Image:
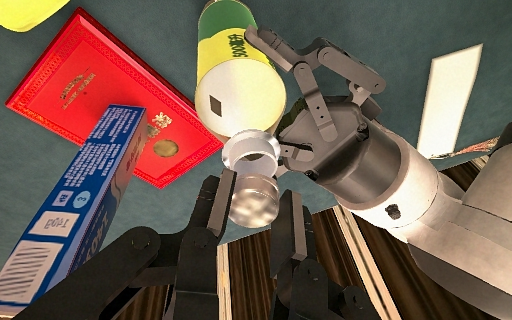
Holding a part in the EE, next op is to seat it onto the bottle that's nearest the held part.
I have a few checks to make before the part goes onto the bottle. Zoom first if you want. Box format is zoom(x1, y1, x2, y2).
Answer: zoom(200, 130, 300, 230)
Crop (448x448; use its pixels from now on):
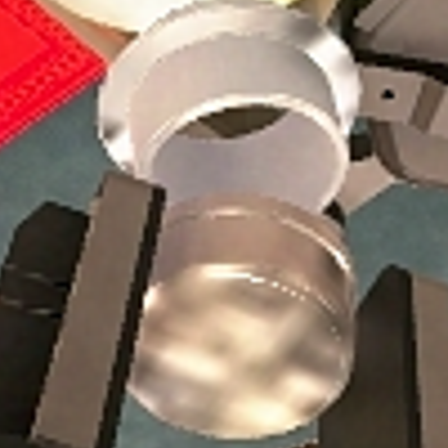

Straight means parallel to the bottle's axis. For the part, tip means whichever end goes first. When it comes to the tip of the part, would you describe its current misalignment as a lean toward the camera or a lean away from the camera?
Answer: Away

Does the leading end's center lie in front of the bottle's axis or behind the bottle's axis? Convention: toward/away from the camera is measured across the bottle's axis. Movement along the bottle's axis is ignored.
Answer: Behind

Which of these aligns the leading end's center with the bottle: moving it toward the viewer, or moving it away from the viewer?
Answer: Toward

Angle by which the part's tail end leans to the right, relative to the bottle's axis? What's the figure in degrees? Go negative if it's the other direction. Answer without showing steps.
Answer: -9

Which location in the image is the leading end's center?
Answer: (237, 284)

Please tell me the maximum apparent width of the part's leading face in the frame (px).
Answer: 236

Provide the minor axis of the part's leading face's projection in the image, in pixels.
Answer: 177

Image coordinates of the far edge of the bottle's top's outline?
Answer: (254, 245)

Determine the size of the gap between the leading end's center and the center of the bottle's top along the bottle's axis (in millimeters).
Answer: 5.4

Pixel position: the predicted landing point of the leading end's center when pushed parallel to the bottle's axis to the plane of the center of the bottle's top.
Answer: (232, 249)
